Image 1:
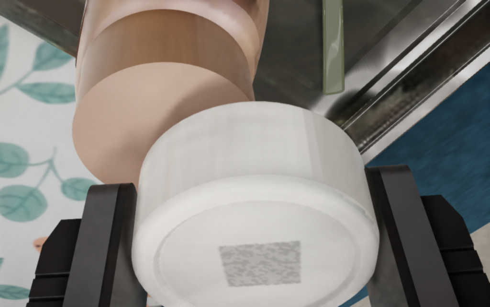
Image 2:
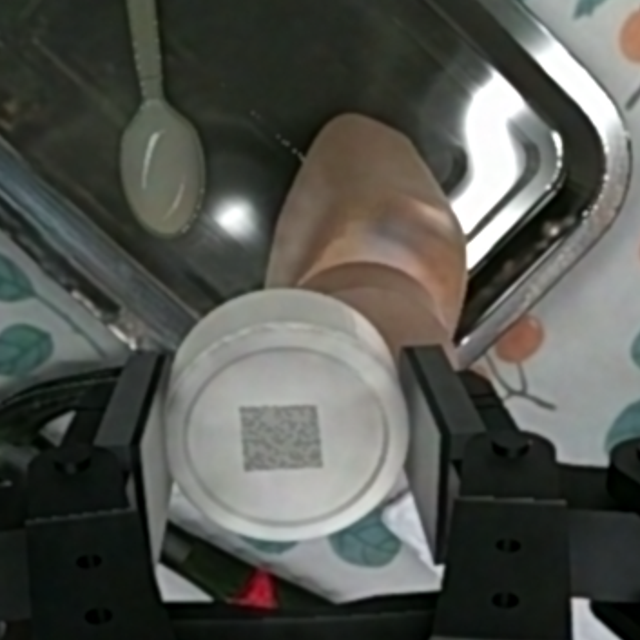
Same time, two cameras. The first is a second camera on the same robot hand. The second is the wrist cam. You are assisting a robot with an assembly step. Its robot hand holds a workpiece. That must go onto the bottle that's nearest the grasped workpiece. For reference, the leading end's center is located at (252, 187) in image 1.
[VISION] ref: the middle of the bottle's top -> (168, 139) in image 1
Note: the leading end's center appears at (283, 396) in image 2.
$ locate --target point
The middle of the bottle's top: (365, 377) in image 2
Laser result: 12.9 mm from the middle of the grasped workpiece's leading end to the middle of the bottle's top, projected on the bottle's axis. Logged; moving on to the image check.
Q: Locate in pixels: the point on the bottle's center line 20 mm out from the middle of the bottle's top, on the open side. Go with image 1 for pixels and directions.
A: (168, 218)
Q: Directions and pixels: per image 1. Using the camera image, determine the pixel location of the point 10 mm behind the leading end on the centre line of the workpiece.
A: (254, 229)
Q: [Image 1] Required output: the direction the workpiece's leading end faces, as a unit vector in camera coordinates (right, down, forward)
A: [-0.04, -0.70, 0.72]
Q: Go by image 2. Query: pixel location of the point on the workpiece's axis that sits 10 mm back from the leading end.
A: (284, 420)
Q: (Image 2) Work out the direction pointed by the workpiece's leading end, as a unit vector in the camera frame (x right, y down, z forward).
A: [-0.03, -0.21, 0.98]
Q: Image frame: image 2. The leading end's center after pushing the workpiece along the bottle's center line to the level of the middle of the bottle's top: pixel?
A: (285, 368)
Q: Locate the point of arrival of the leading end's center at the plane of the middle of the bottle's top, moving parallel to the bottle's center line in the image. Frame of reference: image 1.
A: (245, 139)
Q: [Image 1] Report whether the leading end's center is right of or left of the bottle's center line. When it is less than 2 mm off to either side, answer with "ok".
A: right
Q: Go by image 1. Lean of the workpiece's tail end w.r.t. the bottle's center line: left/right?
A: left
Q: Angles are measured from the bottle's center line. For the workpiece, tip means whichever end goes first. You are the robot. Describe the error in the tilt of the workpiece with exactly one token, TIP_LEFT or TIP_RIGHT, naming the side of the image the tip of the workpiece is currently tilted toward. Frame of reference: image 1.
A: TIP_RIGHT
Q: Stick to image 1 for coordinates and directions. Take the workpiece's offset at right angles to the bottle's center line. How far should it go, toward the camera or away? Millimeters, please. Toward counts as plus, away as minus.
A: +2 mm
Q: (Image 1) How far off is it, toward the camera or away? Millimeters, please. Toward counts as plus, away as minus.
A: -2 mm
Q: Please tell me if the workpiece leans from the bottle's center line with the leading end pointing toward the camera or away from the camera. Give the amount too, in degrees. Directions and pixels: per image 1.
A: 0 degrees
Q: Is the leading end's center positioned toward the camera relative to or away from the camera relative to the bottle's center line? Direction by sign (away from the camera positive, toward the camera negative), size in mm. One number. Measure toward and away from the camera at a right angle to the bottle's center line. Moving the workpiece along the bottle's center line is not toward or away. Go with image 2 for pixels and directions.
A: -2
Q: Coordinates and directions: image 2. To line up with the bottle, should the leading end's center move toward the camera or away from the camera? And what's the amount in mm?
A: away, 2 mm
